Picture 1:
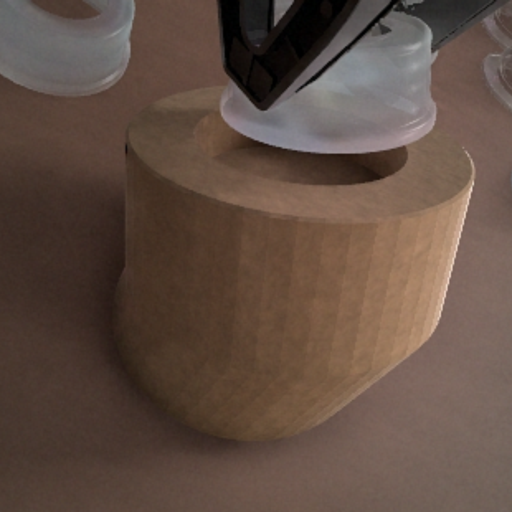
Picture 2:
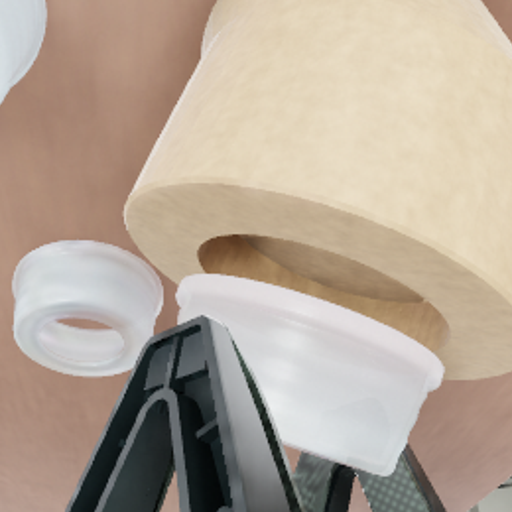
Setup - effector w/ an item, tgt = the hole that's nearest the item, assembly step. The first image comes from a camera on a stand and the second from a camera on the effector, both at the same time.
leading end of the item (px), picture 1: (327, 112)
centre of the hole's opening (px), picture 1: (301, 139)
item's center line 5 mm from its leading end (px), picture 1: (328, 88)
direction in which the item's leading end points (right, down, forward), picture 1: [-0.03, 0.85, 0.52]
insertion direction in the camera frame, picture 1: [-0.10, 0.86, 0.51]
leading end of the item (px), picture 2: (310, 330)
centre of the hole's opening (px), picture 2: (321, 302)
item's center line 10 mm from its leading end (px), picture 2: (290, 389)
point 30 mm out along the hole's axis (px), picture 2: (259, 469)
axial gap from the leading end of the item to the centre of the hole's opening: 0.007 m
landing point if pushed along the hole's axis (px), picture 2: (324, 294)
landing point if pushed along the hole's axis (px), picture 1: (323, 141)
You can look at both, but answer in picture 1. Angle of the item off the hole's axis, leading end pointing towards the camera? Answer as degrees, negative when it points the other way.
-1
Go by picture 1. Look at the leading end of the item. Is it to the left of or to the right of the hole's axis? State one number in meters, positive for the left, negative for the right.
-0.005
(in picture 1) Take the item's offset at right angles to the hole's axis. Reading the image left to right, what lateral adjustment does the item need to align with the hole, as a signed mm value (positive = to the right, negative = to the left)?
-5 mm
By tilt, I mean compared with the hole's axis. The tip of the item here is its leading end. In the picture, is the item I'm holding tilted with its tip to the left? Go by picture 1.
No
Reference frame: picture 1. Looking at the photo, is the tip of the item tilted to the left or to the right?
To the right.
